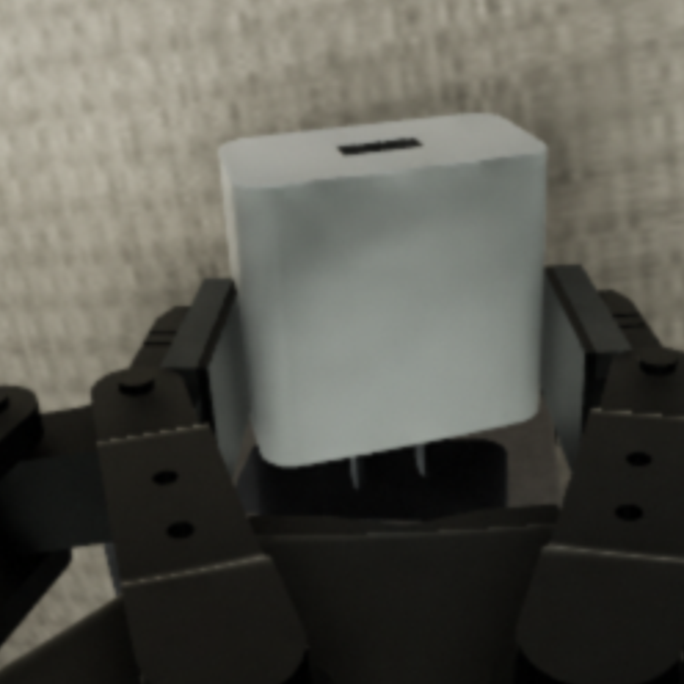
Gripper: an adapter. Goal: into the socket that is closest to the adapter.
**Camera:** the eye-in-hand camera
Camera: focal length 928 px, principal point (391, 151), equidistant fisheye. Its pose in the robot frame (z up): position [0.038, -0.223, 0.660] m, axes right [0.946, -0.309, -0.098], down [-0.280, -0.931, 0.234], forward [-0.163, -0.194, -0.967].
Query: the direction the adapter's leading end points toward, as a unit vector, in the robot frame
[-0.28, -0.96, -0.07]
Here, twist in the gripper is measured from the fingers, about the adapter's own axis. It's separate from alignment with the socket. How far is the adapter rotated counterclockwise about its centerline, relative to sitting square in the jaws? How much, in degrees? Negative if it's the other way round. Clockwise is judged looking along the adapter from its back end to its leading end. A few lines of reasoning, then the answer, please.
Across its leading end, its midline runs from (354, 486) to (427, 472)
Square in the fingers, that would run from (353, 481) to (429, 478)
So it's rolled about 15° counterclockwise
So: 15
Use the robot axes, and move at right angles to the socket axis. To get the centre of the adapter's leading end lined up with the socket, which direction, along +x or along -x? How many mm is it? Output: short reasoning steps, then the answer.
Move right ≈ -3.5 mm, along [0.95, -0.27, -0.14]
Move to the far side ≈ 2.5 mm, along [-0.13, 0.04, -0.99]
x: -3.5 × 0.95 + 2.5 × -0.13 = -3.6 mm
So: -x, 3.6 mm
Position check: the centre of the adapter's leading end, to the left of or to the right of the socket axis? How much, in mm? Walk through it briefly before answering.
Leading end at (391, 479), socket at (372, 476)
Gap along the axis ≈ 0.6 mm
Pushed straight in, it lands at (391, 482)
Its miss has a component of 18.8 px right
Scale that way ≈ 5.33 px/mm
Offset = 18.8 / 5.33 = 3.5 mm
So: Right, 3.5 mm
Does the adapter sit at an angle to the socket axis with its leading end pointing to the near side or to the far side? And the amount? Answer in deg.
Far side, 4°
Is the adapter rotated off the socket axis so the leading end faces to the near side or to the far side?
Far side
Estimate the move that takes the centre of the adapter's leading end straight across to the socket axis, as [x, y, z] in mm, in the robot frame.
[-3.7, 1.0, -2.0]
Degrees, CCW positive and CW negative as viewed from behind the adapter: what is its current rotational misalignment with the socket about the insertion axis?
22°
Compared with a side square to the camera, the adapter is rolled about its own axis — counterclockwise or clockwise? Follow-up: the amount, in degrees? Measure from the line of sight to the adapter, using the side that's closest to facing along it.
Counterclockwise, 15°
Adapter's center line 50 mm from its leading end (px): (381, 233)
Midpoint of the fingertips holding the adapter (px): (394, 334)
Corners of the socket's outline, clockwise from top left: (257, 434), (507, 439), (509, 520), (223, 512)
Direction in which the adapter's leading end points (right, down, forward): [0.03, 0.96, 0.29]
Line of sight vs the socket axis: 57°
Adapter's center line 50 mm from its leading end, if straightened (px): (379, 226)
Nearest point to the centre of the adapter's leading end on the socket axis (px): (372, 473)
